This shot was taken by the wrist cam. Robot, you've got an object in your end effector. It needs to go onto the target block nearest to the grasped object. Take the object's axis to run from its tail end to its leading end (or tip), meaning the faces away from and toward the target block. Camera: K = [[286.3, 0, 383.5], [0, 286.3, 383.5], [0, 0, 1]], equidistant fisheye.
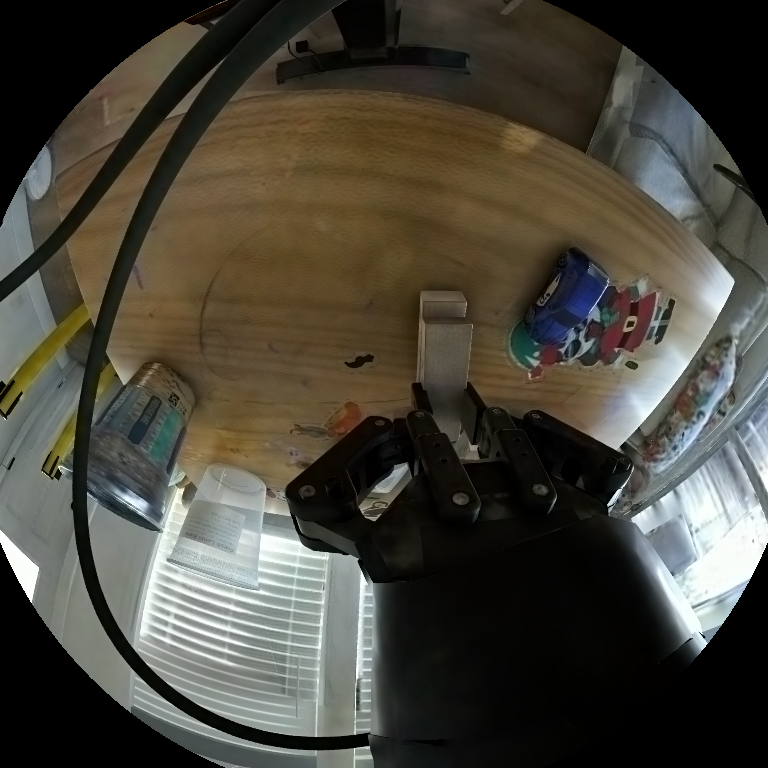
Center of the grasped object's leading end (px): (440, 377)
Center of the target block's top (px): (439, 356)
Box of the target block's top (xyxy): [416, 300, 468, 398]
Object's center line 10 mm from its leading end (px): (443, 385)
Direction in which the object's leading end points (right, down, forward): [-0.01, -0.48, 0.88]
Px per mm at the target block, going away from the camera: 1.3
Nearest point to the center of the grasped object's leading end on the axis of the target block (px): (442, 369)
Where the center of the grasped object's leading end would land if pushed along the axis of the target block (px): (437, 363)
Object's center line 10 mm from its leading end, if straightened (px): (442, 389)
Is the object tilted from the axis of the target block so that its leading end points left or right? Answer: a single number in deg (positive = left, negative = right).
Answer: 5.2
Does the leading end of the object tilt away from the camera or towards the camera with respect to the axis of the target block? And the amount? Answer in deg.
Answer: Away, 14.2°
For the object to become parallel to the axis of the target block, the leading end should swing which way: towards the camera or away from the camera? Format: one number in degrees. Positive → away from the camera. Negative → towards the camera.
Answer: -14.2
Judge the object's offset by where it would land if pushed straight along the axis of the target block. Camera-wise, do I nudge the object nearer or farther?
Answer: nearer
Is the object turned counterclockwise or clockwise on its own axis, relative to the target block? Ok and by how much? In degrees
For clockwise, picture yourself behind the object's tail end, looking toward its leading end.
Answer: Clockwise, 0.4°
